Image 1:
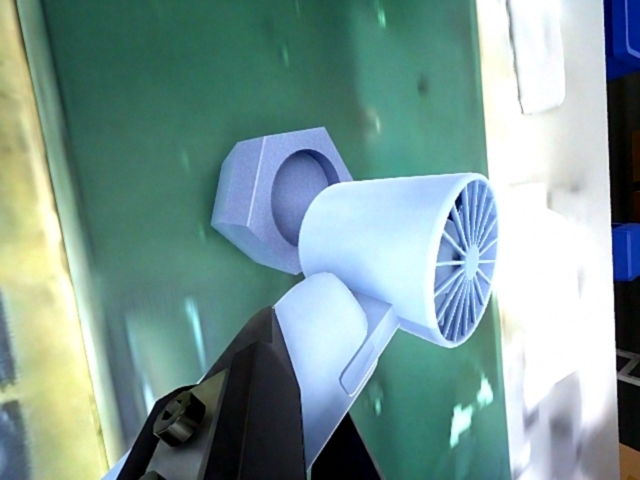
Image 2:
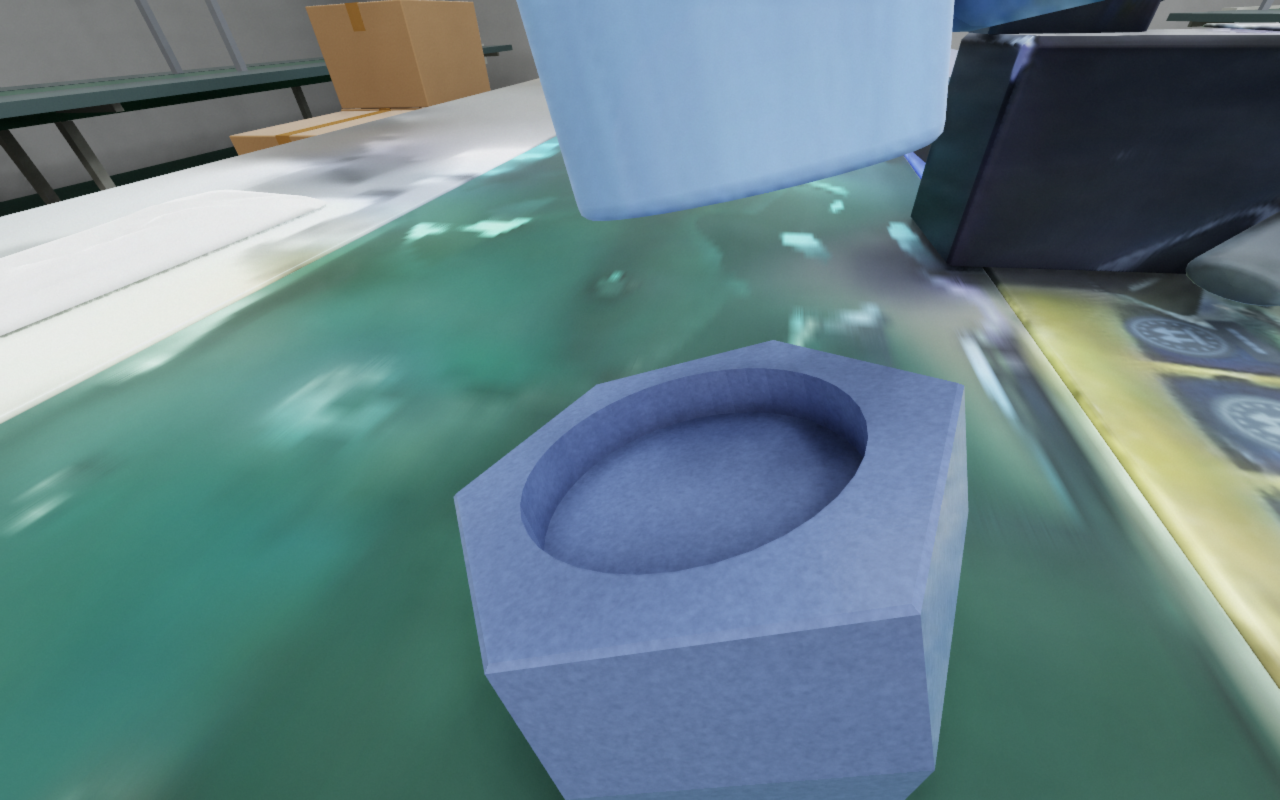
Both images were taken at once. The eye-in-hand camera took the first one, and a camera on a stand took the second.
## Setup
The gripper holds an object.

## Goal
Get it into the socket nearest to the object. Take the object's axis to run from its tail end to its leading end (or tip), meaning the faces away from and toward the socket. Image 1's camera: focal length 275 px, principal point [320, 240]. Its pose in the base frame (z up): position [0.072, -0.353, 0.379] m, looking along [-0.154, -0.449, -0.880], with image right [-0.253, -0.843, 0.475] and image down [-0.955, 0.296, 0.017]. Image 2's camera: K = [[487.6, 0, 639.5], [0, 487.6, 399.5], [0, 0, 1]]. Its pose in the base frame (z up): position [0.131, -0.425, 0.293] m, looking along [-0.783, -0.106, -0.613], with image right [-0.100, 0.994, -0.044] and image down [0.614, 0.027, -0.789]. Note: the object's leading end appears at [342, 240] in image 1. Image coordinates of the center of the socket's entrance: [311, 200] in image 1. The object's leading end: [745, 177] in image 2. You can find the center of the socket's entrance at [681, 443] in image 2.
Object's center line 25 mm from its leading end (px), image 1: [388, 248]
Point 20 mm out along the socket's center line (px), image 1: [337, 201]
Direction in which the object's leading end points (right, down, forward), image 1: [-0.67, -0.12, 0.73]
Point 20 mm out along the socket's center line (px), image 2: [647, 333]
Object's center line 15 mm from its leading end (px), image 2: [731, 62]
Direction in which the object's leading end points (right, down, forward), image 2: [0.22, 0.87, 0.44]
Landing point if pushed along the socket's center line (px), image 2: [785, 386]
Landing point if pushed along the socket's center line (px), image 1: [290, 232]
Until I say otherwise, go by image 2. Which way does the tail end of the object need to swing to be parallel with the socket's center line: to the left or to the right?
Left
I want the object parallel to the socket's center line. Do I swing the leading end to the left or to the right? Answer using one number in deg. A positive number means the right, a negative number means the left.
4
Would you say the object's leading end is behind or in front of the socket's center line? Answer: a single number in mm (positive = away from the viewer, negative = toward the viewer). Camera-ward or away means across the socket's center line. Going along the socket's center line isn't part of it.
12.0
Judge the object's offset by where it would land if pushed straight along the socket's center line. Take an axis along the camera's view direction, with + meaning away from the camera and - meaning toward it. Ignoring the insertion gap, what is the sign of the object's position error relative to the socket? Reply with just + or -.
+
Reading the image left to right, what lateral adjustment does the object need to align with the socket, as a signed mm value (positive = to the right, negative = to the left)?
-19.7 mm
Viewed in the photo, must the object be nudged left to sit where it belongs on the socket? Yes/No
Yes
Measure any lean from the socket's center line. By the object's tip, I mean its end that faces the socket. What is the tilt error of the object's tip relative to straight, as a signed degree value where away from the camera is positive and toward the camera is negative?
+2°
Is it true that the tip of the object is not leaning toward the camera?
Yes
